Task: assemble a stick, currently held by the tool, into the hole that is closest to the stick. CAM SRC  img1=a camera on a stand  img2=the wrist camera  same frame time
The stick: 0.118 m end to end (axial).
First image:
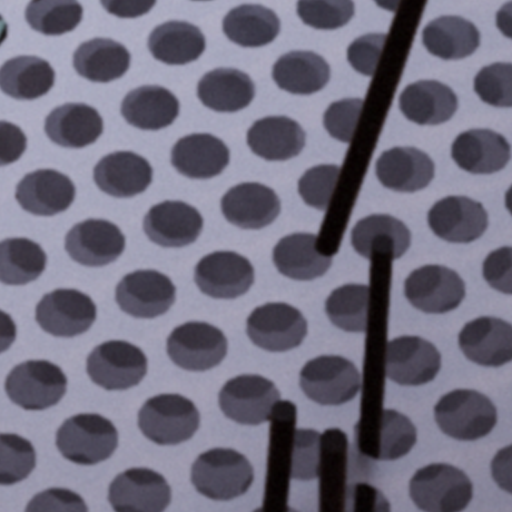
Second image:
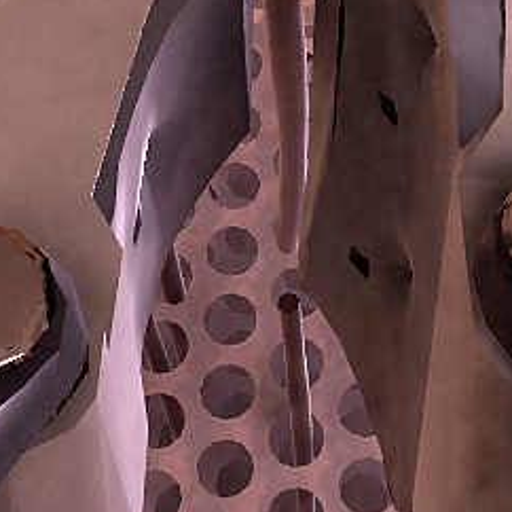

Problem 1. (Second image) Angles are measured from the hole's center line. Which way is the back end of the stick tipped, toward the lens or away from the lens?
Toward the lens

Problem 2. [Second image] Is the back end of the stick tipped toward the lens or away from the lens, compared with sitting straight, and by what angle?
Toward the lens, 11.8°

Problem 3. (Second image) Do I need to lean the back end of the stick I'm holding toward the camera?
No.

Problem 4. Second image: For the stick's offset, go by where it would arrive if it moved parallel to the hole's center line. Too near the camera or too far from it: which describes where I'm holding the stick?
Too near the camera.

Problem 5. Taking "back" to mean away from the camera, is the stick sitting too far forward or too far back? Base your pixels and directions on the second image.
too far forward

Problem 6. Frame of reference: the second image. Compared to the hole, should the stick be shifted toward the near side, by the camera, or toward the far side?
Toward the far side, 1.6 mm.
